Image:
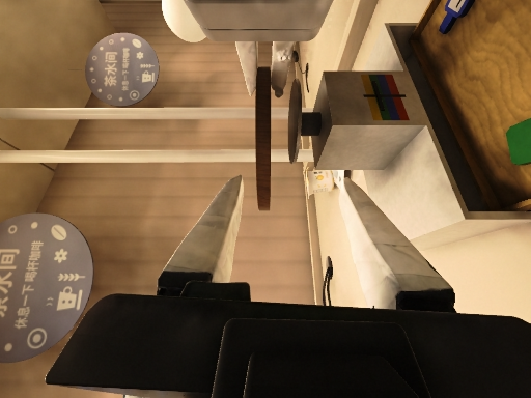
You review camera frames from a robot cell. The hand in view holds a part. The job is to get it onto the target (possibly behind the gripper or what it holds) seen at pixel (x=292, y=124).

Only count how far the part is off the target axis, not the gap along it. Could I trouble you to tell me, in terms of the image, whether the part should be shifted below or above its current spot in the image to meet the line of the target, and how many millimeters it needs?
Above, 19.8 mm
